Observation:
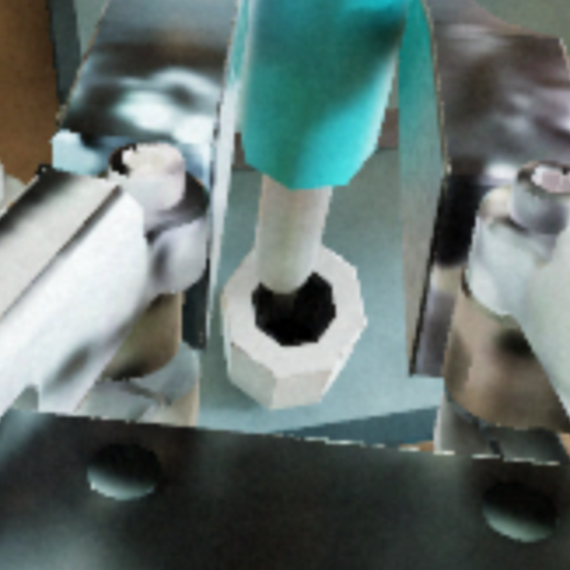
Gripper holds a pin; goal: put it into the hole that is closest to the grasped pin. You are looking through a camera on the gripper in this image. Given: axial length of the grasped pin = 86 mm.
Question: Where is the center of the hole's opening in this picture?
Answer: (293, 305)

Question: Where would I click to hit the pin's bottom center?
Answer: (280, 279)

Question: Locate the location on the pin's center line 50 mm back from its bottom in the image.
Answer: (312, 92)

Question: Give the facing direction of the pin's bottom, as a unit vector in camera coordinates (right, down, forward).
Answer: [-0.04, 0.55, 0.83]

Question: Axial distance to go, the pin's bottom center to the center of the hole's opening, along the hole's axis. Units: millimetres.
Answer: Unclear from nearly end-on: roughly 0 to 14 mm. A side view would settle it.

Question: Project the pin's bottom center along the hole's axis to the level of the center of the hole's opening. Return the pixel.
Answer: (279, 285)

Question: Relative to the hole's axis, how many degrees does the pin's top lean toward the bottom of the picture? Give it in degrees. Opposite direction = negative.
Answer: -14

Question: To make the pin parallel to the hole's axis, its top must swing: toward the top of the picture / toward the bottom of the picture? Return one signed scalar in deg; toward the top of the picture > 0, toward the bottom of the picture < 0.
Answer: -14

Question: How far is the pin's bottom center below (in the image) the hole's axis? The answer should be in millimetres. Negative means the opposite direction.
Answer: -3.2

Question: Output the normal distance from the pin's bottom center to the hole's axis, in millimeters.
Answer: 3.9 mm
